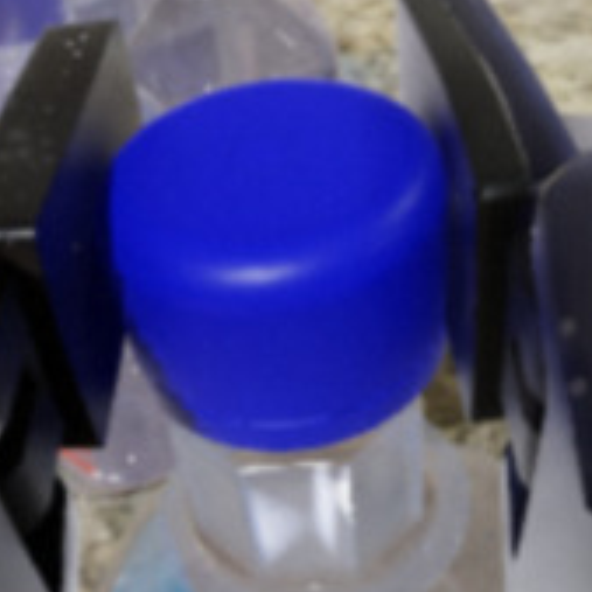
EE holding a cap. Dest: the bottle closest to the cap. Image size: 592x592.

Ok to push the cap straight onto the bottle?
Not yet. Tilt the cap's top 3 degrees away from the viewer, pivoting on its lower end. Shift the cap 5 mm toward the viewer. Then slide it straight on.

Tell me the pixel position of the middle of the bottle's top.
(294, 385)

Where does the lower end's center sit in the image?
(292, 328)

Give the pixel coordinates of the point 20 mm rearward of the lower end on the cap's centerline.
(264, 158)

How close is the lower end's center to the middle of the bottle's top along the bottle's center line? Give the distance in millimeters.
3 mm

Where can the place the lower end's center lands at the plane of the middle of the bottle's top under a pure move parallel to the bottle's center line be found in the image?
(295, 348)

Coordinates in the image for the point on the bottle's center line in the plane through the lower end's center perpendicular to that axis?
(291, 365)
